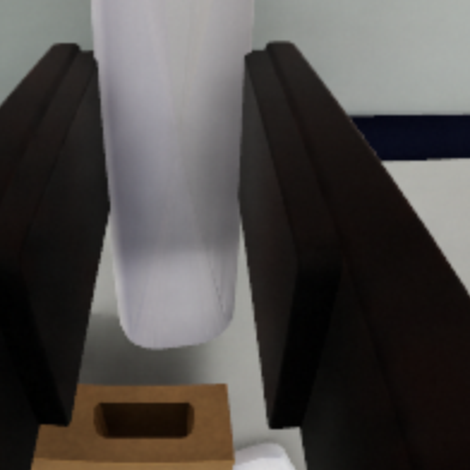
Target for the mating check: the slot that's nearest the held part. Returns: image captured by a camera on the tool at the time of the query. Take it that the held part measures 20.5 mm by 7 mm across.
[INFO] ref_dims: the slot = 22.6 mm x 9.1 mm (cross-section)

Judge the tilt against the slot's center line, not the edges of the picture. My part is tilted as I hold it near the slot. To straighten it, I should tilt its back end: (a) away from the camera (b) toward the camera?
b
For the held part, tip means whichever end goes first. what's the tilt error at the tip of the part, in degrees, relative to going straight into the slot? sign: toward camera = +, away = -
+7°
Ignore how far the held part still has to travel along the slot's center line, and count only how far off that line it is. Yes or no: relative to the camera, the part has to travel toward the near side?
Yes
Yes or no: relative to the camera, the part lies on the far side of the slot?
Yes
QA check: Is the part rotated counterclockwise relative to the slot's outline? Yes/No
Yes
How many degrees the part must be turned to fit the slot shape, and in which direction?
7° clockwise
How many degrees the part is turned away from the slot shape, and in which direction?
7° counterclockwise
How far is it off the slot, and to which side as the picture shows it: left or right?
7.8 mm to the right
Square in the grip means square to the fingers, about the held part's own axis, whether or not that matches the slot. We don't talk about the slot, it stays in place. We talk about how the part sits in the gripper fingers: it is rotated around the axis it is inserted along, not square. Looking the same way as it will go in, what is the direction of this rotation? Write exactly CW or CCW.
CCW
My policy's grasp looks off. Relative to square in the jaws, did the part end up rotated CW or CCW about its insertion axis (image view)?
CCW
